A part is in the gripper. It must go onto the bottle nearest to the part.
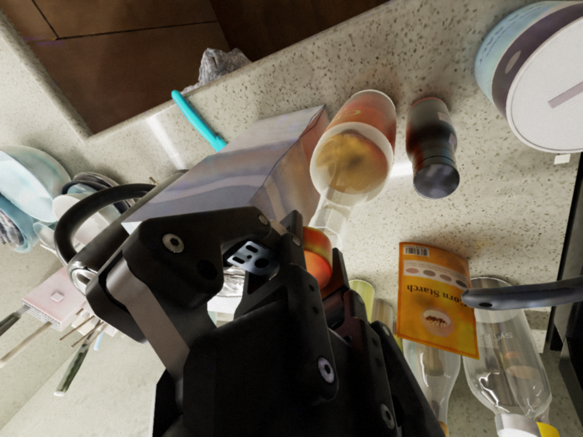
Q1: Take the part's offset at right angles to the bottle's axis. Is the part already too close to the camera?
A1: Yes
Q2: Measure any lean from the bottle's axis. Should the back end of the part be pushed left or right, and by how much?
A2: Left, 8°
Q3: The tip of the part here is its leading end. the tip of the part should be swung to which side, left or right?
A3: right
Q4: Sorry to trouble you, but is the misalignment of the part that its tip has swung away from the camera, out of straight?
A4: Yes
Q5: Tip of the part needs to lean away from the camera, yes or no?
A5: No
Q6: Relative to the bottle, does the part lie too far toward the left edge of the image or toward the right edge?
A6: It lies too far toward the left edge.
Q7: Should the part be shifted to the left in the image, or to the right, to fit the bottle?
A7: It should be shifted to the right.
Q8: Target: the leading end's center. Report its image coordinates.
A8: (306, 247)
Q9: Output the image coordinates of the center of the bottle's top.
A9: (323, 241)
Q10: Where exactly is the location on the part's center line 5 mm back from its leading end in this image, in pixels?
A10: (305, 252)
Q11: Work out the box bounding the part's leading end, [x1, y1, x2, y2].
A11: [280, 225, 332, 267]
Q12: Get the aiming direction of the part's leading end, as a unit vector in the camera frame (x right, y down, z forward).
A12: [0.15, -0.50, 0.85]
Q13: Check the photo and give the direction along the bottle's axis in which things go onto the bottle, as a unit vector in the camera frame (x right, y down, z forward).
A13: [0.32, -0.60, 0.74]
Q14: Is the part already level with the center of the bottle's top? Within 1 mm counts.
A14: No
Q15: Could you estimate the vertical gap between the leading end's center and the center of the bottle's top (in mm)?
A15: 13.2 mm
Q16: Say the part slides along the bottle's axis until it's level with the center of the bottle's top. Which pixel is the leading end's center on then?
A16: (312, 233)
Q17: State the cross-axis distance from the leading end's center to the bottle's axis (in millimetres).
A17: 8.7 mm
